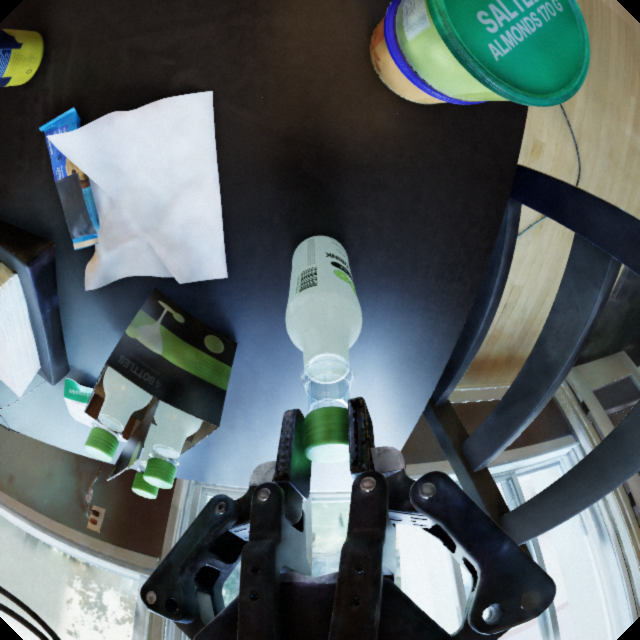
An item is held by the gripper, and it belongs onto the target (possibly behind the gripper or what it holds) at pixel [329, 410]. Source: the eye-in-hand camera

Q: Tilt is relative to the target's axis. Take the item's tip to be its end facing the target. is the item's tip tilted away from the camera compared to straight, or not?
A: no

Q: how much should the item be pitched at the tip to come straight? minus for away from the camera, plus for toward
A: -4°

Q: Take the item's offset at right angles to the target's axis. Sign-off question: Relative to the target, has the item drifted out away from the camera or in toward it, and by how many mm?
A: Out away from the camera, 2.4 mm

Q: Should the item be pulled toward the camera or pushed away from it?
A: pulled

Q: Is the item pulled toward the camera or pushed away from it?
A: pushed
